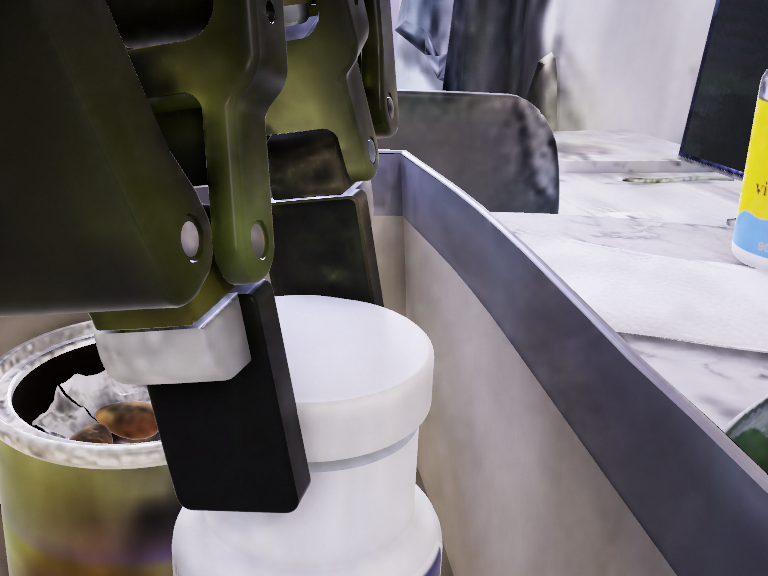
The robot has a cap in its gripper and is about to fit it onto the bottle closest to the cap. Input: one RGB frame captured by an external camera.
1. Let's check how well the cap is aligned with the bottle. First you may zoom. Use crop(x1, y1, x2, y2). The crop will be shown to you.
crop(90, 196, 470, 576)
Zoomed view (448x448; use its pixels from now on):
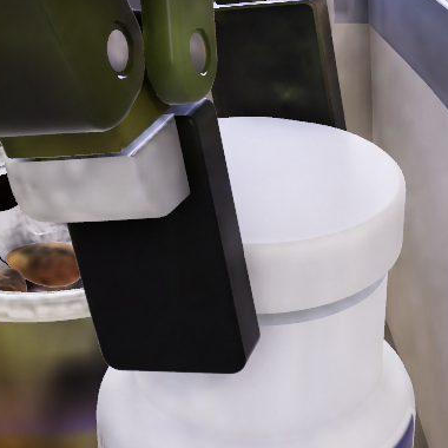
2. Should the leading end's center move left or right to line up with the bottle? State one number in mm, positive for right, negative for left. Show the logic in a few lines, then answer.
Leading end at (254,232), bottle at (259,253)
Gap along the axis ≈ 3.0 mm
Pushed straight on, it lands at (254,249)
Its miss has a component of 4.9 px left
Scale that way ≈ 6.31 px/mm
Offset = 4.9 / 6.31 = 0.8 mm
Final answer: 0.8
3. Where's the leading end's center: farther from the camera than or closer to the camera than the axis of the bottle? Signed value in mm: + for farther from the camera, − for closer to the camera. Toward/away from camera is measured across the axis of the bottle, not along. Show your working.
Leading end at (254,232), bottle at (259,253)
Gap along the axis ≈ 3.0 mm
Pushed straight on, it lands at (254,249)
Its miss has a component of 4.5 px farther from the camera
Scale that way ≈ 3.07 px/mm
Offset = 4.5 / 3.07 = 1.5 mm
Final answer: 1.5
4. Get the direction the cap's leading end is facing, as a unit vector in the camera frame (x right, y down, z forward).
[-0.04, 0.93, 0.37]
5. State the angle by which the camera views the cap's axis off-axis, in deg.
61 degrees
